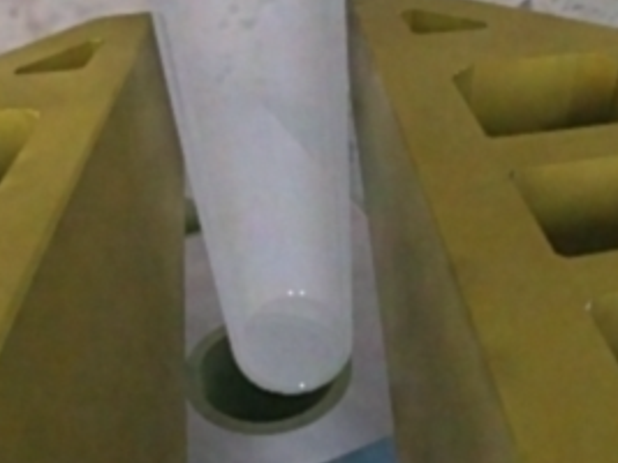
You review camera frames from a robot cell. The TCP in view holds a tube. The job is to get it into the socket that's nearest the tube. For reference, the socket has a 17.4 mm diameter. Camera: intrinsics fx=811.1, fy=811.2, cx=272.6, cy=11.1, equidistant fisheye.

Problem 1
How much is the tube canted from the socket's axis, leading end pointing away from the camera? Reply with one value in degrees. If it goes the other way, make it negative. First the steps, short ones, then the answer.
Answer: If it were straight, the tube would be seen about 45° from end-on
It's seen about 29° from end-on
Its tail end leans 45 - 29 = 16° nearer to the camera, so its leading end points further from the camera
Answer: +16
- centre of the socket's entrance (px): [266, 370]
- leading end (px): [292, 341]
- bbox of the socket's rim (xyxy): [198, 322, 336, 423]
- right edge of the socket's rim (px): [336, 361]
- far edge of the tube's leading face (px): [285, 292]
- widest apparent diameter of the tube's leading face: 120 px
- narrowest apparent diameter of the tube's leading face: 101 px
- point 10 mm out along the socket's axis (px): [258, 313]
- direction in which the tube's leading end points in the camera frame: [0.08, 0.79, 0.61]
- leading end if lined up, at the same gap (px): [262, 343]
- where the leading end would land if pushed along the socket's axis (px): [295, 368]
